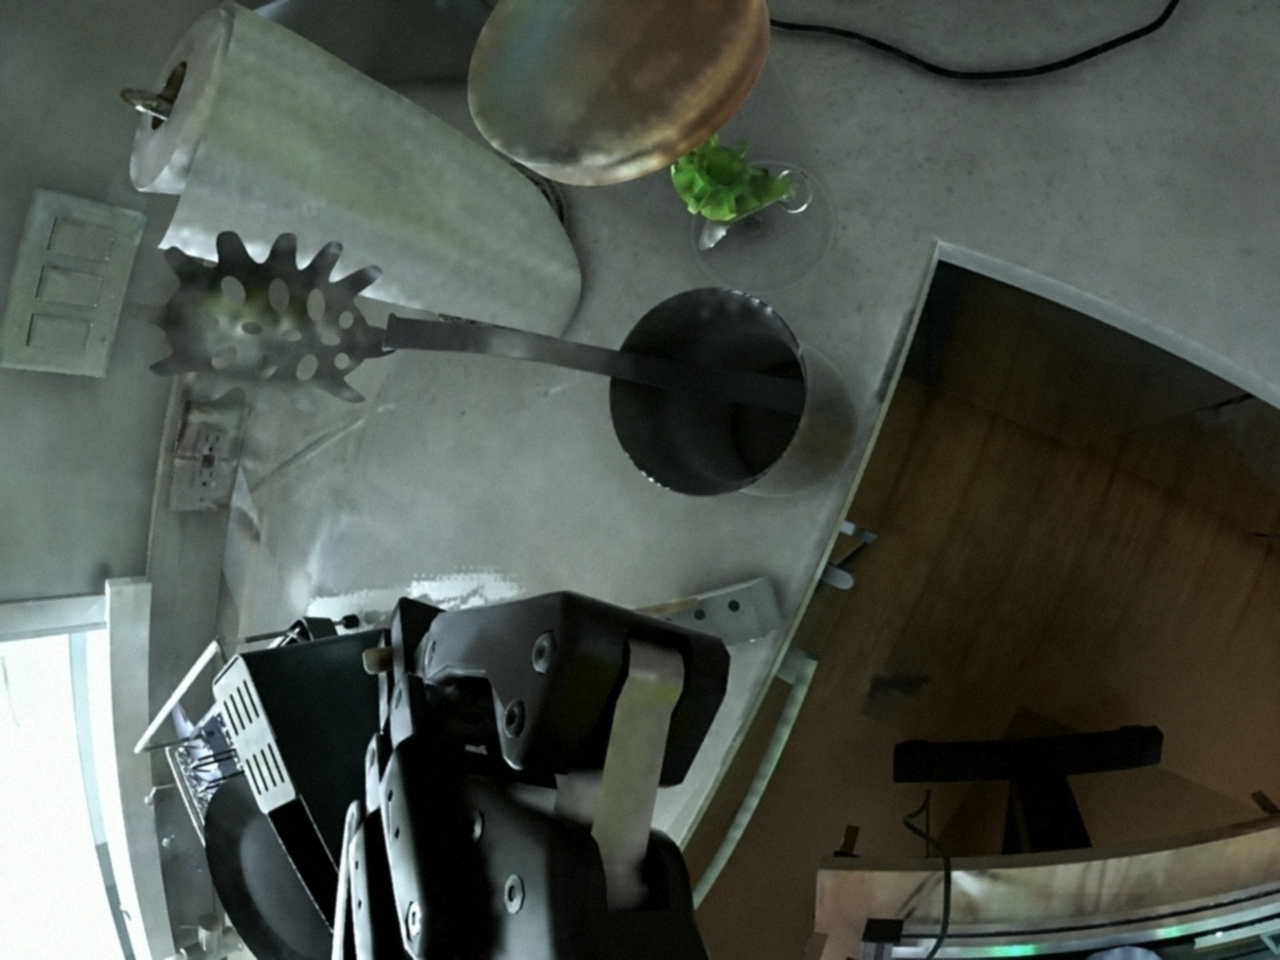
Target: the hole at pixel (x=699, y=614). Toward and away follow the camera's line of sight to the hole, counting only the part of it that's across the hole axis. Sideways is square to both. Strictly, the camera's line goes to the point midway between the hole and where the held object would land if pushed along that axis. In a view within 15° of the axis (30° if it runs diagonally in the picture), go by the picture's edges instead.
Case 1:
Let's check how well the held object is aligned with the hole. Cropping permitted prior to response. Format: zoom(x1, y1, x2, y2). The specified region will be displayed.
zoom(650, 560, 750, 660)
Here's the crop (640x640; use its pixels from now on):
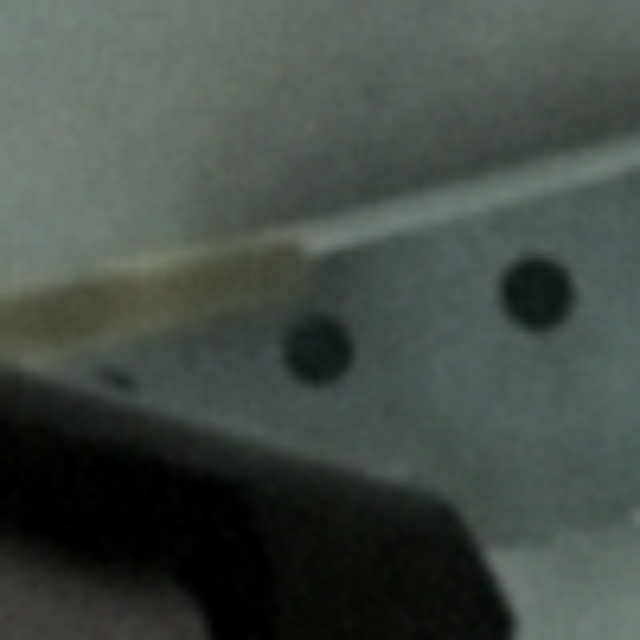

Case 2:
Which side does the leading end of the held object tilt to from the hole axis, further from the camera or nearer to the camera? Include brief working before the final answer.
Leading end at (286, 263)
50 mm back along its center line: (75, 309)
If it were straight, that would be at (53, 370)
The difference has a component of 45.8 px nearer to the camera
At about 11.45 px/mm, that's 45.8 / 11.45 = 4.0 mm
Its back end leans asin(4.0 / 50) = 5° that way, so its leading end points further from the camera
So: further

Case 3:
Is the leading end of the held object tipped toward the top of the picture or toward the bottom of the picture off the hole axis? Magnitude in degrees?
down, 4 degrees
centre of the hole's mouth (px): (316, 349)
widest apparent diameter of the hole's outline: 77 px
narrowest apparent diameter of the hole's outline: 70 px
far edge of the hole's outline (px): (284, 365)
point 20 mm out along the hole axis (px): (232, 394)
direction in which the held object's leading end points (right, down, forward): [0.41, 0.10, 0.91]
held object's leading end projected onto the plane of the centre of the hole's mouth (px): (289, 262)
